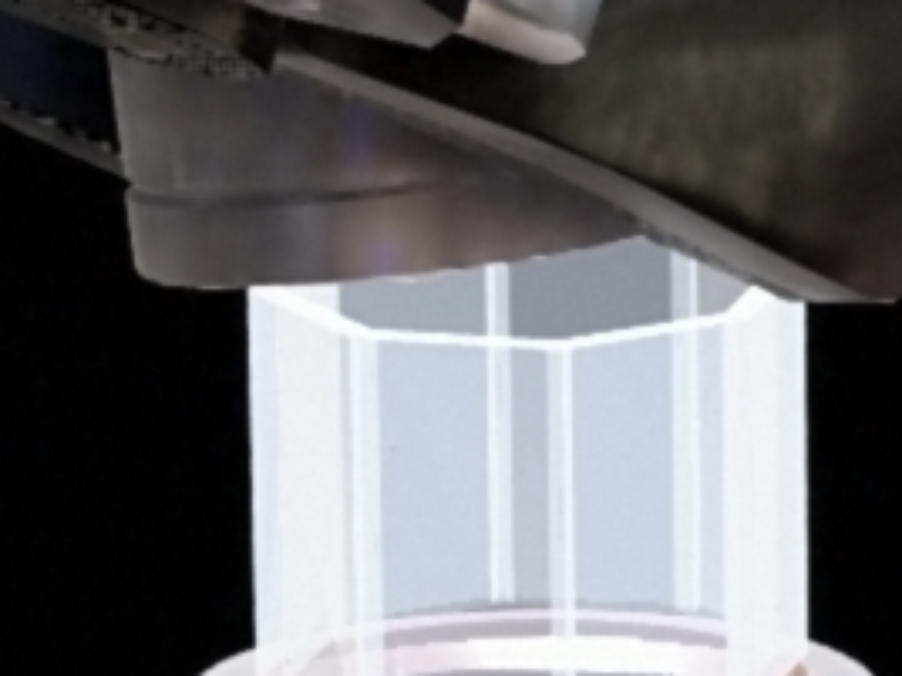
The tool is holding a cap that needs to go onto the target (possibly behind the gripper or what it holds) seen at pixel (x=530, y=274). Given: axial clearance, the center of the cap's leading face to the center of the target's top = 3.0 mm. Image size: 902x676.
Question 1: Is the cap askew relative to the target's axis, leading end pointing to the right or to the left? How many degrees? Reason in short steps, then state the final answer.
Leading end at (470, 231)
10 mm back along its center line: (436, 24)
If it were straight, that would be at (465, 26)
The difference has a component of 28.4 px to the left
At about 21.19 px/mm, that's 28.4 / 21.19 = 1.3 mm
Its rear end leans asin(1.3 / 10) = 7° that way, so its leading end points to the right
=> 7° right
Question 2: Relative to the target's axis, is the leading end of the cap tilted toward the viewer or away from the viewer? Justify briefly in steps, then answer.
If it were straight, the cap would be seen about 75° from end-on
It's seen about 82° from end-on
Its rear end leans 82 - 75 = 7° away from the viewer, so its leading end points toward the viewer
=> toward
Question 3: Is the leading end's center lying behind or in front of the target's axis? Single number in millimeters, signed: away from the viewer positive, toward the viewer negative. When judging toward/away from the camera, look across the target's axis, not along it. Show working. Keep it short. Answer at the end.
Leading end at (470, 231), target at (530, 274)
Gap along the axis ≈ 3.0 mm
Pushed straight on, it lands at (472, 291)
Its miss has a component of 16.1 px toward the viewer
Scale that way ≈ 5.43 px/mm
Offset = 16.1 / 5.43 = 3.0 mm
=> -3.0
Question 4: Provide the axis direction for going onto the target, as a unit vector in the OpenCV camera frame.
[0.04, 0.96, 0.29]
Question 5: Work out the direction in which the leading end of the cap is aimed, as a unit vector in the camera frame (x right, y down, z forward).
[0.17, 0.97, 0.16]
